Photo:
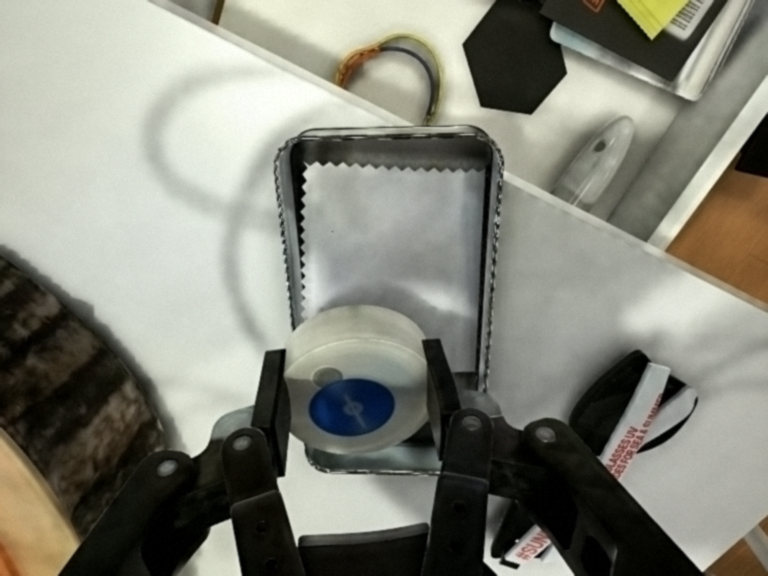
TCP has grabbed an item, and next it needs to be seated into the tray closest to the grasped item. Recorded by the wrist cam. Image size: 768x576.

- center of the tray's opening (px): (390, 331)
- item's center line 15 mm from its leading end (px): (358, 391)
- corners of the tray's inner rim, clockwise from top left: (273, 140), (502, 137), (477, 475), (310, 470)
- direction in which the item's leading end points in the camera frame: [-0.10, -0.55, 0.83]
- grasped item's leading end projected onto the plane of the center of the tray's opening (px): (359, 344)
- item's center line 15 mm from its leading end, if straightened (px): (351, 386)

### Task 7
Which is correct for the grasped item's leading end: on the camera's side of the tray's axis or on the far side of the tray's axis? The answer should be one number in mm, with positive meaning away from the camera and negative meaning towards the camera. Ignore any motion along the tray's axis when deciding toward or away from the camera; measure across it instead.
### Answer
7.9

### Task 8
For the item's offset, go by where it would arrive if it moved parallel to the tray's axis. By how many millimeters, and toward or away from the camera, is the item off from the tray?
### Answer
7.9 mm away from the camera.

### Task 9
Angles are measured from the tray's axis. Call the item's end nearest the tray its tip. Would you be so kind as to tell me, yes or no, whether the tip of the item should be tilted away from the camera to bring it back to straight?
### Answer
Yes

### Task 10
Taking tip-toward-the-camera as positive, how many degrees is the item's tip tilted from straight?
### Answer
8 degrees

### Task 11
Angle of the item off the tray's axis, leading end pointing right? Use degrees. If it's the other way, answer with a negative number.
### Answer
-10

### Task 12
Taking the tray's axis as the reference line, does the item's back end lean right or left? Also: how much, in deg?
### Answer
10° right
